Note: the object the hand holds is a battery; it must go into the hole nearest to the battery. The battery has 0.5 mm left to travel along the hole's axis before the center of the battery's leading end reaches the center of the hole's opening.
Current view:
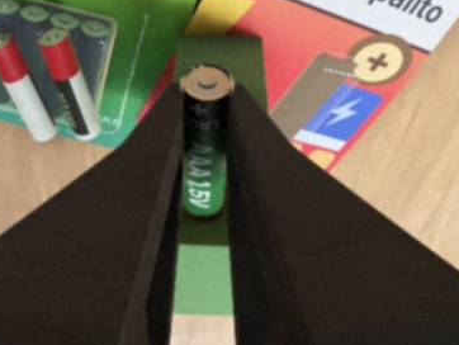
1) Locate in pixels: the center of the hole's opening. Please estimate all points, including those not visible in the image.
(204, 202)
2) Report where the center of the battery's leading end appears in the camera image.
(202, 199)
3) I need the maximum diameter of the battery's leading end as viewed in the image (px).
41 px
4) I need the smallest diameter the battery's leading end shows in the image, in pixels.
35 px
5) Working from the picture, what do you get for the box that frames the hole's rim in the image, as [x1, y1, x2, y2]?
[179, 182, 229, 222]
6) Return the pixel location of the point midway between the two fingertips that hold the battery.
(205, 106)
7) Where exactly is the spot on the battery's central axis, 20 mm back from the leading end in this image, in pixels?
(204, 153)
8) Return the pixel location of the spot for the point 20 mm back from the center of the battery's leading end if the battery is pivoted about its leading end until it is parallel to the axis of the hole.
(205, 147)
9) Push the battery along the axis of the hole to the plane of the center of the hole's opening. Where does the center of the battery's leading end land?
(202, 201)
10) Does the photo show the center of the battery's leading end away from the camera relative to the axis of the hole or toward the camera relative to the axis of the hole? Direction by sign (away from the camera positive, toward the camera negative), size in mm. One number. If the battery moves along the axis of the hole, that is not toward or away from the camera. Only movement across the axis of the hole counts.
0.3
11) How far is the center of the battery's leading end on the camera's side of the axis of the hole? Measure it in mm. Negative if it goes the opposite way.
-0.3
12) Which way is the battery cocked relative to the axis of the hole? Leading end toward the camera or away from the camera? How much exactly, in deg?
Away, 5 deg
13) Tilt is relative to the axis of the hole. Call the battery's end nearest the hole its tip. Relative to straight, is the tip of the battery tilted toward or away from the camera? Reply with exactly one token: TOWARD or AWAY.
AWAY
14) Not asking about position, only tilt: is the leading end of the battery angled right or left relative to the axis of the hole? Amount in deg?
0 deg
